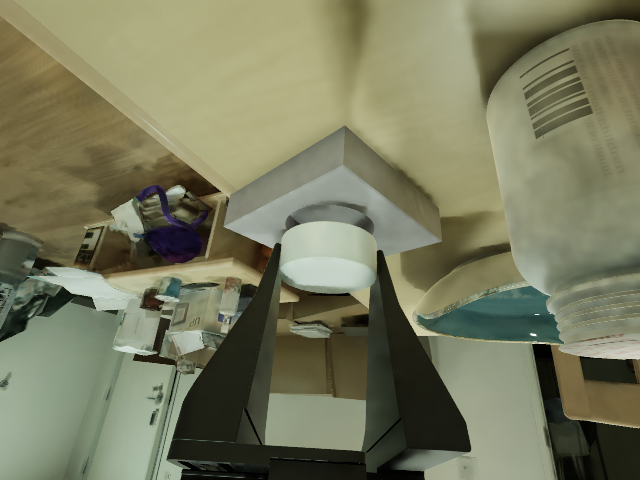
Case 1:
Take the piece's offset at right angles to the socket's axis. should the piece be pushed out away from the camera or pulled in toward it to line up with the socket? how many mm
pushed out away from the camera, 13.3 mm
